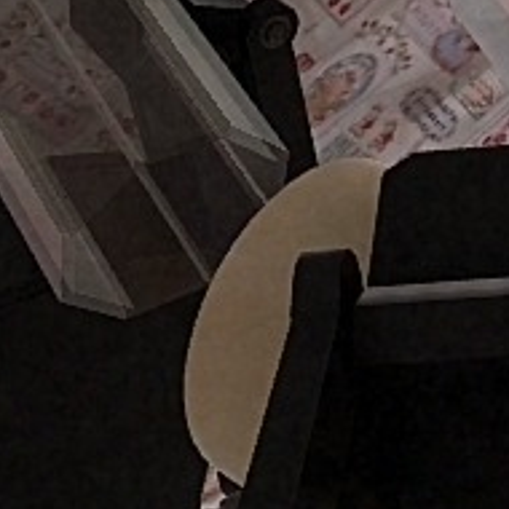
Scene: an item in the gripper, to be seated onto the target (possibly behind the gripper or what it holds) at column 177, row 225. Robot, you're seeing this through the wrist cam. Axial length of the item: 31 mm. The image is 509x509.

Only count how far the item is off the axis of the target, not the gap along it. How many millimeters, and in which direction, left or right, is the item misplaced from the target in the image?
5 mm, right
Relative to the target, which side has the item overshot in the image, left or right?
Right
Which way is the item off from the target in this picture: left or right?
right
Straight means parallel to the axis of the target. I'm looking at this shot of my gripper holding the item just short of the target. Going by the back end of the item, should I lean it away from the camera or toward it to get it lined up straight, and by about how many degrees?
Away from the camera, 10°
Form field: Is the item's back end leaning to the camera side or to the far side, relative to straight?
The back end leans 10° to the camera side.
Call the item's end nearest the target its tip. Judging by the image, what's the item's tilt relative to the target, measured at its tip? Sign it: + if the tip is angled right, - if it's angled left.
-21°
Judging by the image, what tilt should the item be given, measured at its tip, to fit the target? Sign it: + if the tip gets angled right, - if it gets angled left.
21°
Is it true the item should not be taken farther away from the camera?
Yes
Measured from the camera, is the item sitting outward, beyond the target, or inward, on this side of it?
Outward
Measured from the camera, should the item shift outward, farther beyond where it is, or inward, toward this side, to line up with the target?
Inward
